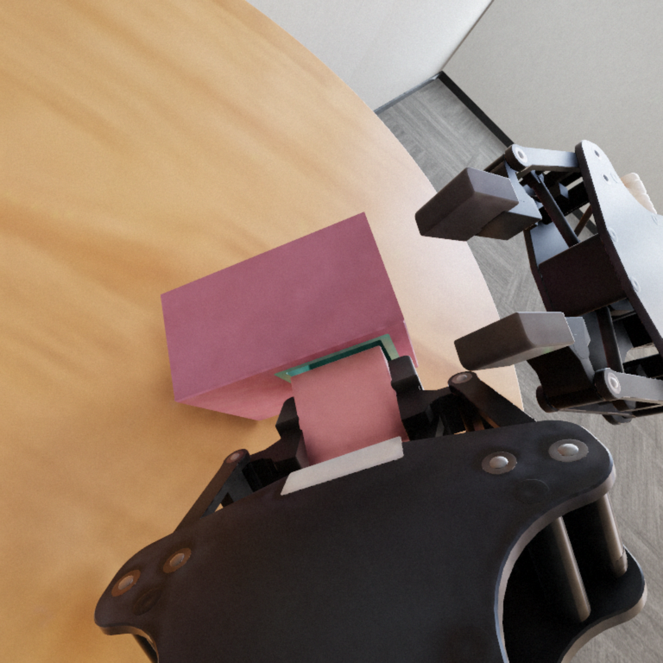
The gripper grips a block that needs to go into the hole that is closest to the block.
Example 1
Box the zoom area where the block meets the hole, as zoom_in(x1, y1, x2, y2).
zoom_in(240, 300, 460, 520)
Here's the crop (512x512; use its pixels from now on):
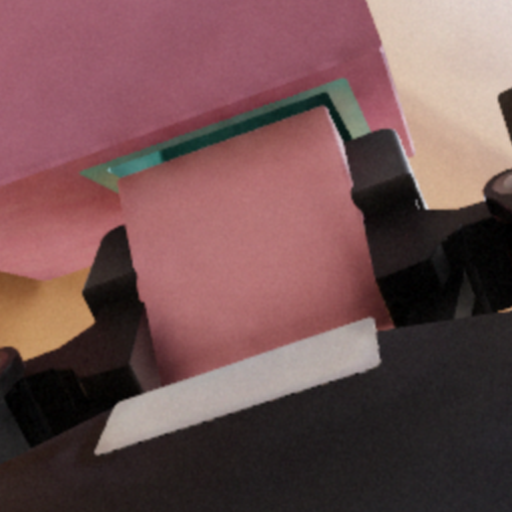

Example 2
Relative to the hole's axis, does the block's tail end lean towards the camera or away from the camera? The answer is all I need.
Towards

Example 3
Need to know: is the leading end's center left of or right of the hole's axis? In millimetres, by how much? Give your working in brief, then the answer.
Leading end at (248,181), hole at (241,156)
Gap along the axis ≈ 4.6 mm
Pushed straight in, it lands at (239,152)
Its miss has a component of 0.9 px left
Scale that way ≈ 6.71 px/mm
Offset = 0.9 / 6.71 = 0.1 mm
=> Left, 0.1 mm

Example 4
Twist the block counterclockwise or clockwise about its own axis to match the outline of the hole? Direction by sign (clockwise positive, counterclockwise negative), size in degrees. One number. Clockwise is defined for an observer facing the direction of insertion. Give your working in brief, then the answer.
Across its leading end, its midline runs from (153,214) to (345,146)
Matched to the hole, that would run from (153,214) to (345,146)
So it's rolled about 0°
=> 0

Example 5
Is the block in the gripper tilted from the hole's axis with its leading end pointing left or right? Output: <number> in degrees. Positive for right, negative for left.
1

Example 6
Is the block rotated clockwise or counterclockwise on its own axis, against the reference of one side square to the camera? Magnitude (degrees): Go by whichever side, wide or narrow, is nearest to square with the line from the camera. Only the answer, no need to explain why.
Counterclockwise, 9°
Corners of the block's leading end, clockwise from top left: (114,177), (324,102), (362,183), (185,244)
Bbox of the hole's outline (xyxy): [105, 91, 356, 208]
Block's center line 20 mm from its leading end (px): (283,312)
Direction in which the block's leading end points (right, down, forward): [-0.22, -0.83, 0.52]
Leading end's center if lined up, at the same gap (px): (250,185)
